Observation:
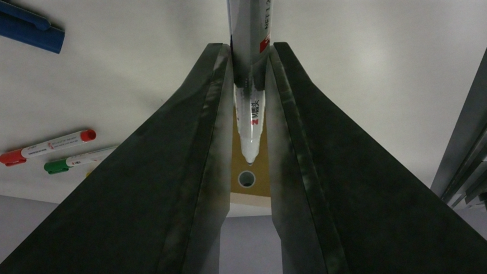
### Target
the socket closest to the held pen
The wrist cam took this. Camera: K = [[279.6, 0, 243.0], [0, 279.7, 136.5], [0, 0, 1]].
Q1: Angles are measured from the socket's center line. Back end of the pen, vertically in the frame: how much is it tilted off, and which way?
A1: 7°, up
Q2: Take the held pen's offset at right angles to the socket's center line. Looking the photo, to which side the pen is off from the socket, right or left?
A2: Right
